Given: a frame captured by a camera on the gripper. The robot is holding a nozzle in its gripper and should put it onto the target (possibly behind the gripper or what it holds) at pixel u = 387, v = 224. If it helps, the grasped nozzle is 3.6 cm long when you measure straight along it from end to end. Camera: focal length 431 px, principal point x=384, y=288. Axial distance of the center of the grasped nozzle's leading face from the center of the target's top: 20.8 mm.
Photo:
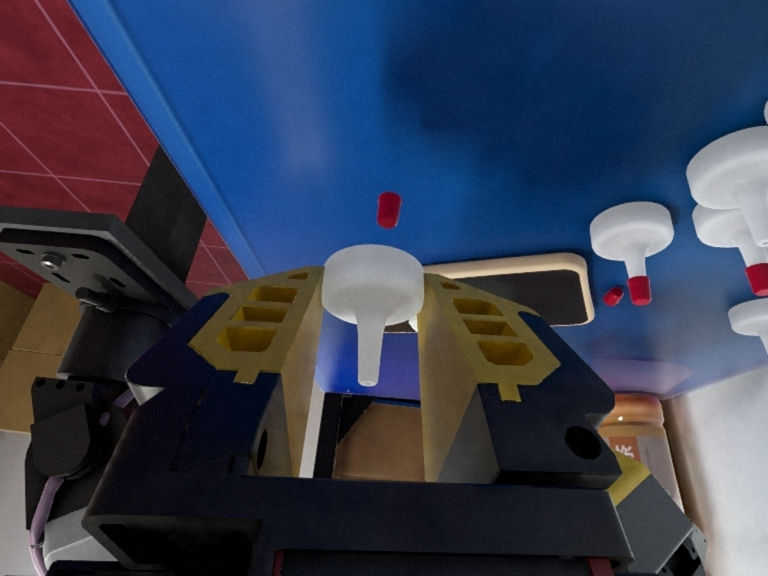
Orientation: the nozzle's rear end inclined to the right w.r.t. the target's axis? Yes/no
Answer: Yes

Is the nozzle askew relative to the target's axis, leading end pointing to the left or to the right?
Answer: Left

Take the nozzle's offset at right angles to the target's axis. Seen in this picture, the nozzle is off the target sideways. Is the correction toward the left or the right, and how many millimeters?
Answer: Toward the right, 2 mm

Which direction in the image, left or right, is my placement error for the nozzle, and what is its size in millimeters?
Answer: Left, 2 mm

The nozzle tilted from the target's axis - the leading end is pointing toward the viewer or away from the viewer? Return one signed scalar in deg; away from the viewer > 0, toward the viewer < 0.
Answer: +4.9

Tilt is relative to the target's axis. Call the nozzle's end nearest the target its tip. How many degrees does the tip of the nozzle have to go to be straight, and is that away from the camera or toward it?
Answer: 4.9°, toward the camera

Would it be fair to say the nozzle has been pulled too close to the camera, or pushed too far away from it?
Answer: pulled

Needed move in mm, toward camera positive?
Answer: -2 mm

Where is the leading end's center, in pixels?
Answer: x=373, y=274

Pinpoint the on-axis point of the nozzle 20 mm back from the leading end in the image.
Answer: x=370, y=331

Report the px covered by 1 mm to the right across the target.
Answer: 2.9

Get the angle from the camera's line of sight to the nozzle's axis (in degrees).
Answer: 57.7°

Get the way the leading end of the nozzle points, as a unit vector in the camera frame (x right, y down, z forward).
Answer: [0.03, -0.86, 0.51]

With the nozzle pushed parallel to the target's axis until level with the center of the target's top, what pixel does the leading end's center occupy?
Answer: x=380, y=220

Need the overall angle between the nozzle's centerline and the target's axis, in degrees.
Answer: 6.1°
